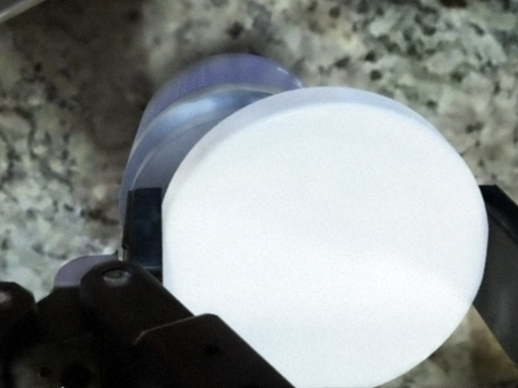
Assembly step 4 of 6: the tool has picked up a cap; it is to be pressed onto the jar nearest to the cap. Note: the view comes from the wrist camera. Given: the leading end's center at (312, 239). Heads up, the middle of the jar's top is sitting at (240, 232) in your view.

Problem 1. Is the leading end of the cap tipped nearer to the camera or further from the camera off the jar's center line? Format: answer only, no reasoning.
nearer

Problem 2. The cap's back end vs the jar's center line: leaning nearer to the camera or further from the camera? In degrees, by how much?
further, 2.6°

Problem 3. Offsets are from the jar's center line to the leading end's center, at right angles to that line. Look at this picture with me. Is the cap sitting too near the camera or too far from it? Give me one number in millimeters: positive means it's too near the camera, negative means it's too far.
+5.1 mm
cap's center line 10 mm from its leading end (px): (321, 260)
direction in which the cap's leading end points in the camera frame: [0.02, -0.38, 0.93]
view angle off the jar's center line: 22.5°
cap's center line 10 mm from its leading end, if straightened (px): (319, 259)
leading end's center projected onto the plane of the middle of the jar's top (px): (297, 198)
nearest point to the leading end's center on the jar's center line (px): (247, 277)
